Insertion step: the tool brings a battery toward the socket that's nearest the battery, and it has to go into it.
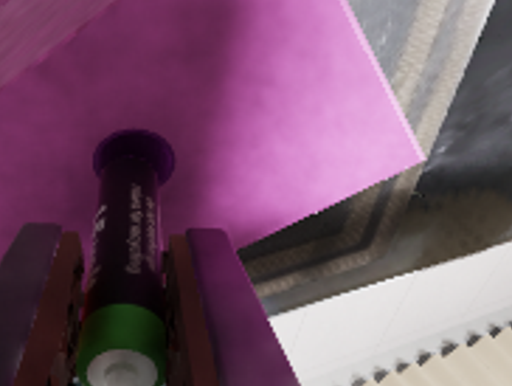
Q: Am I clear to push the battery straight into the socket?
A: Not yet. Swing the battery's rear end 11° further from the camera, pivoting on its leading end. Move the battery 1.0 mm to the right and 1.6 mm nearer to the camera. Then guide it straight in.
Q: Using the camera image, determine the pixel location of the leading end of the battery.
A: (128, 180)
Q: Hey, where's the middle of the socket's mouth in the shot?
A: (134, 163)
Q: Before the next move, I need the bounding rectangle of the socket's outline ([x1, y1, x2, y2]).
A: [97, 133, 170, 190]
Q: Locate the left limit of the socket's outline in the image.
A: (97, 163)
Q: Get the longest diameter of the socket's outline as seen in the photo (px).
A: 73
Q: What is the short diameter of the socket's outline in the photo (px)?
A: 57
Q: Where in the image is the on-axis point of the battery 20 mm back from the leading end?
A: (126, 247)
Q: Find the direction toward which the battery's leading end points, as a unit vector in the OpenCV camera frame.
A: [0.01, -0.51, 0.86]
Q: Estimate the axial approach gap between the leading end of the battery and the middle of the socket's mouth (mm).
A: 2.9
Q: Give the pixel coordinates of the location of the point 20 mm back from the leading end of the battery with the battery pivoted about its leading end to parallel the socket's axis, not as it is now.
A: (129, 266)
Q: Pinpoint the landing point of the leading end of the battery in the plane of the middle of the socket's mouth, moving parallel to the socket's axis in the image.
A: (128, 170)
